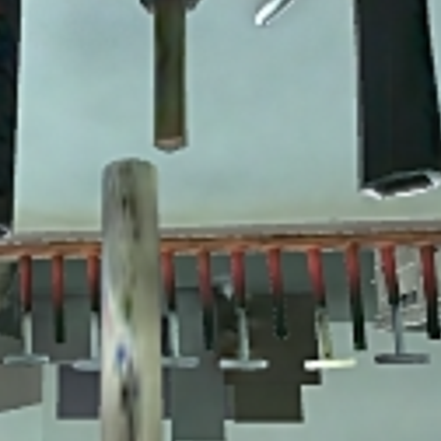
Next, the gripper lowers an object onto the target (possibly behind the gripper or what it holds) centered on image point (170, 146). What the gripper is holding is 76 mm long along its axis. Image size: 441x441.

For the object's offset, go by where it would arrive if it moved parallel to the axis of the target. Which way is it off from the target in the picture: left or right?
Left
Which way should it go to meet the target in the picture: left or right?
Right
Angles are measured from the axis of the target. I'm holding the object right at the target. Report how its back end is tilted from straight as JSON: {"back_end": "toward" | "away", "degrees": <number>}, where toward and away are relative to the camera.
{"back_end": "toward", "degrees": 5}
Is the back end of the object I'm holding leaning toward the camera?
Yes.
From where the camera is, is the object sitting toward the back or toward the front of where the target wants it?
front
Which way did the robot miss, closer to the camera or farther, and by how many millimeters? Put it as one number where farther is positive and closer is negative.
-6 mm
